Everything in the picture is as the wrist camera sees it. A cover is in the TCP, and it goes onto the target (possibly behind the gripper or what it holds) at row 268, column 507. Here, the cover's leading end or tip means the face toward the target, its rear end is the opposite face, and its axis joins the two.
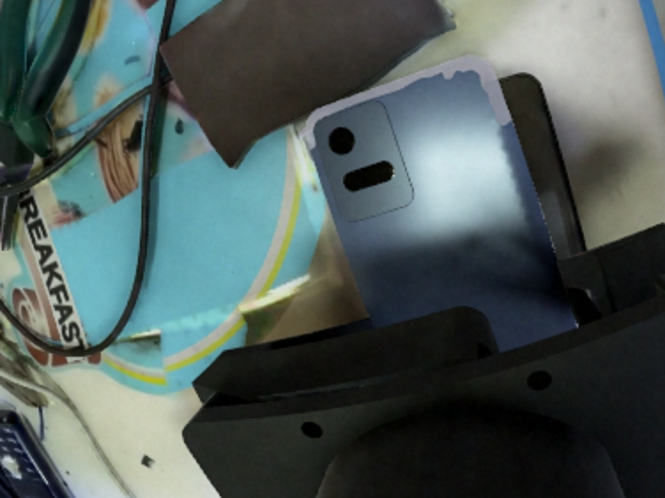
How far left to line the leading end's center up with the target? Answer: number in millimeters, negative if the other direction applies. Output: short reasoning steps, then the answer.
Leading end at (463, 296), target at (507, 268)
Gap along the axis ≈ 40.0 mm
Pushed straight on, it lands at (448, 267)
Its miss has a component of 59.2 px left
Scale that way ≈ 2.2 px/mm
Offset = 59.2 / 2.2 = 26.9 mm
So: -26.9

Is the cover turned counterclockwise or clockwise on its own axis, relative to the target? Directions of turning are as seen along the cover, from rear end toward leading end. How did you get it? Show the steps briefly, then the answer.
Across its leading end, its midline runs from (371, 321) to (559, 265)
Matched to the target, that would run from (370, 318) to (559, 268)
So it's rolled about 2° counterclockwise
So: counterclockwise

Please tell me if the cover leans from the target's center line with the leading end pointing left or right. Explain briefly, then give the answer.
Leading end at (463, 296)
10 mm back along its center line: (462, 306)
If it were straight, that would be at (468, 306)
The difference has a component of 5.6 px left
At about 2.9 px/mm, that's 5.6 / 2.9 = 1.9 mm
Its rear end leans asin(1.9 / 10) = 11° that way, so its leading end points right
So: right

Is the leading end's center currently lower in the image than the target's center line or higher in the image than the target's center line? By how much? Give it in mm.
higher, 1.8 mm

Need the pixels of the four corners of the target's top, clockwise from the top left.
(366, 116), (538, 65), (616, 380), (472, 436)

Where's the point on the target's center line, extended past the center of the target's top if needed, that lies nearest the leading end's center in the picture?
(534, 296)
